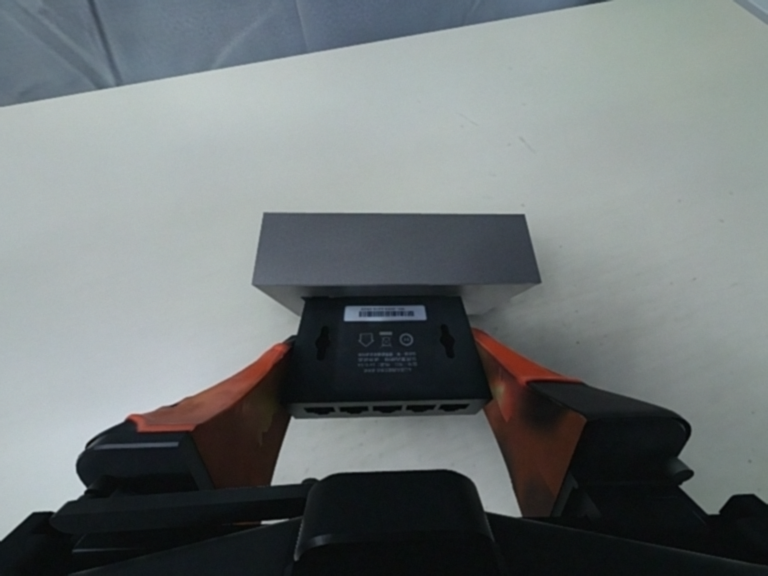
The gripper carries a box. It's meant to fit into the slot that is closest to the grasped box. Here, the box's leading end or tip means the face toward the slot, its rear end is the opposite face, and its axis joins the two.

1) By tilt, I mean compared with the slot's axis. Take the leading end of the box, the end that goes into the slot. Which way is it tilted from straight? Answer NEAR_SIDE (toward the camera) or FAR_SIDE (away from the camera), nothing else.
FAR_SIDE
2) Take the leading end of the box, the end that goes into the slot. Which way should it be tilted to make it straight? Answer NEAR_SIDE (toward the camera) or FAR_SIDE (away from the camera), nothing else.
NEAR_SIDE
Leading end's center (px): (383, 309)
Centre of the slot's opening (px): (378, 301)
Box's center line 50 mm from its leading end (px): (387, 404)
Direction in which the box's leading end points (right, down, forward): [-0.03, -0.74, 0.67]
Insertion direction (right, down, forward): [-0.02, -0.95, 0.32]
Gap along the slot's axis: 4.9 mm
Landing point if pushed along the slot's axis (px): (383, 301)
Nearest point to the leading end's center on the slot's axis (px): (379, 310)
